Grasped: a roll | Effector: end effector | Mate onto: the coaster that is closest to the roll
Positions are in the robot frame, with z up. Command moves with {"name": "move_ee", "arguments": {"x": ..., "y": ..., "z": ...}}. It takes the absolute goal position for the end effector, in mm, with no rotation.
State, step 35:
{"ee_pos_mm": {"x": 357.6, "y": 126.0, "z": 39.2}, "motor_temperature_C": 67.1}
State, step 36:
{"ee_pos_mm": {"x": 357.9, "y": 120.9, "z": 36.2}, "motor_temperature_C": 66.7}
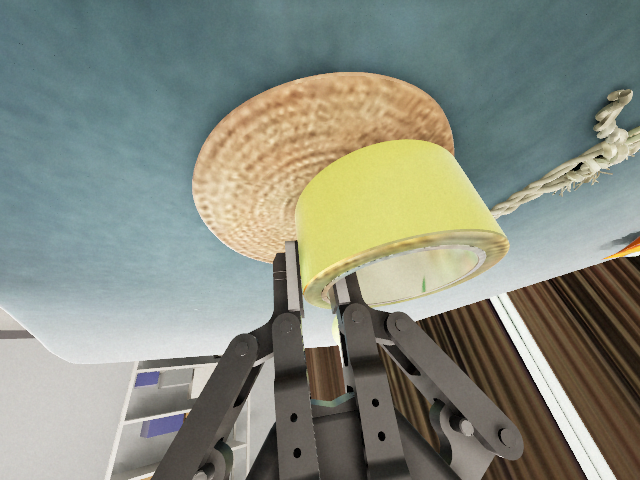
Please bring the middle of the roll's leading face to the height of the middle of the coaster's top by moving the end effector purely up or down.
{"name": "move_ee", "arguments": {"x": 357.9, "y": 120.9, "z": 33.4}}
